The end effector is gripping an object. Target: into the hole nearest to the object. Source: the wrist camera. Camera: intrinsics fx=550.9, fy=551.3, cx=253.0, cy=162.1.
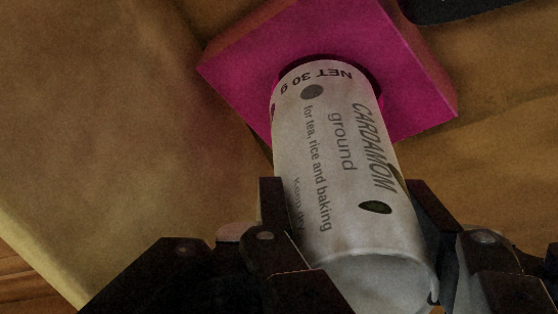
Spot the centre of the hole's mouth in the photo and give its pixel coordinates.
(325, 101)
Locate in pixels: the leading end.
(321, 104)
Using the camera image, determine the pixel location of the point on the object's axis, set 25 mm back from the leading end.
(329, 145)
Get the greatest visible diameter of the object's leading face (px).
105
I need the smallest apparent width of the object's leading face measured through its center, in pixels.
85
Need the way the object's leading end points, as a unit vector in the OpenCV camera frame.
[-0.02, -0.65, 0.76]
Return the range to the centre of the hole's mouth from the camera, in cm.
22.3 cm
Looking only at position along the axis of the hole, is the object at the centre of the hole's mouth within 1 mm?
no
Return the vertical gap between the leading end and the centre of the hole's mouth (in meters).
0.0095
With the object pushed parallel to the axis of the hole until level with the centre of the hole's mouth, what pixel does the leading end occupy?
(324, 89)
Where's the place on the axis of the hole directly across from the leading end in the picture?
(323, 116)
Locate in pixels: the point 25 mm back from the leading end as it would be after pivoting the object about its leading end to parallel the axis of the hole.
(312, 147)
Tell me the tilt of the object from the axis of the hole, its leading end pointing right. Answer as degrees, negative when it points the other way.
-13.0
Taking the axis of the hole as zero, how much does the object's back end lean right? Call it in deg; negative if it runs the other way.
13.0
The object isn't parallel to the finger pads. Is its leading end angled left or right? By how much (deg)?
1.0 deg left
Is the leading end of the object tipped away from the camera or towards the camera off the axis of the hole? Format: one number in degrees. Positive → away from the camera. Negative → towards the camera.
4.5
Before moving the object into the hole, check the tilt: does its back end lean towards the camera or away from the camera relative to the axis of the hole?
towards
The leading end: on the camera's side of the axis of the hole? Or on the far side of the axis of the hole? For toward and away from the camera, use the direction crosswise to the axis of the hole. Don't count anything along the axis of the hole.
camera's side
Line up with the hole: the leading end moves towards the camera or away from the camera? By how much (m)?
0.0058 m away
